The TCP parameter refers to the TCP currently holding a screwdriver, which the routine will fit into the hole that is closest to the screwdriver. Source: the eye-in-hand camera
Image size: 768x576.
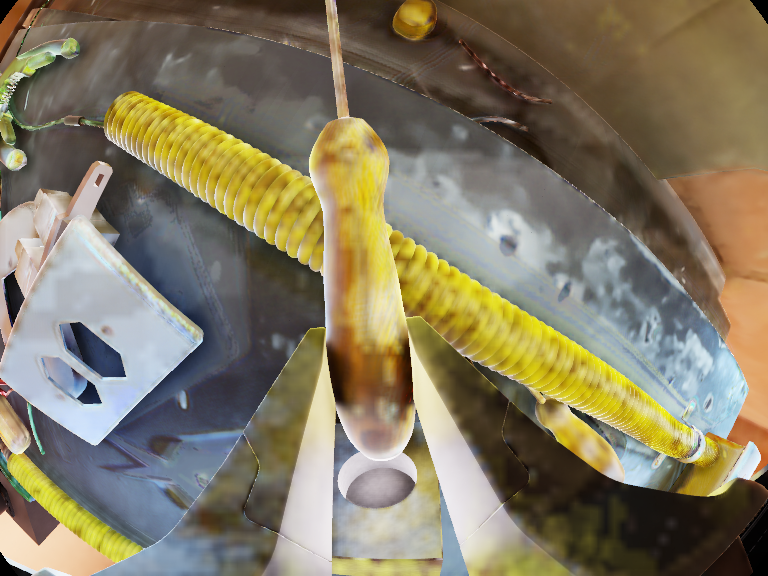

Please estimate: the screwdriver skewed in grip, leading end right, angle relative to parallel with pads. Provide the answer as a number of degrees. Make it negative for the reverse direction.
+2
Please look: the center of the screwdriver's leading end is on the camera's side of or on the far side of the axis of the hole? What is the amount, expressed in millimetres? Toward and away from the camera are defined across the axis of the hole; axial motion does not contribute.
far side, 8.6 mm
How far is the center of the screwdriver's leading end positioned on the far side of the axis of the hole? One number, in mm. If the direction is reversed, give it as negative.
+8.6
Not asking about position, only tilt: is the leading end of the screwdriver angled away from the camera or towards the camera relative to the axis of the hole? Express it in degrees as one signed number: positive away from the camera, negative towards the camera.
-5
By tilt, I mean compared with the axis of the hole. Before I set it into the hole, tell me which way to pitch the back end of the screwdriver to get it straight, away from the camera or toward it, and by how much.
Toward the camera by 5°
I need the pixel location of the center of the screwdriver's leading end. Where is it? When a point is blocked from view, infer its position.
(384, 447)
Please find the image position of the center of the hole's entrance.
(377, 476)
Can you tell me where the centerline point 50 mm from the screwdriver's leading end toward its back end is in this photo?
(360, 296)
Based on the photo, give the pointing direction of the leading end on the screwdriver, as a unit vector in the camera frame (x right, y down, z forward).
[0.11, 0.92, 0.37]
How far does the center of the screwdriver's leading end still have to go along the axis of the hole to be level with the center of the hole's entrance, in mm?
1.8 mm
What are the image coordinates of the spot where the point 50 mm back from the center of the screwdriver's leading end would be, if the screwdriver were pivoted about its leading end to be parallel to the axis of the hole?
(361, 305)
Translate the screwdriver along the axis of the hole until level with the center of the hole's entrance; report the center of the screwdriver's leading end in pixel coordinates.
(385, 451)
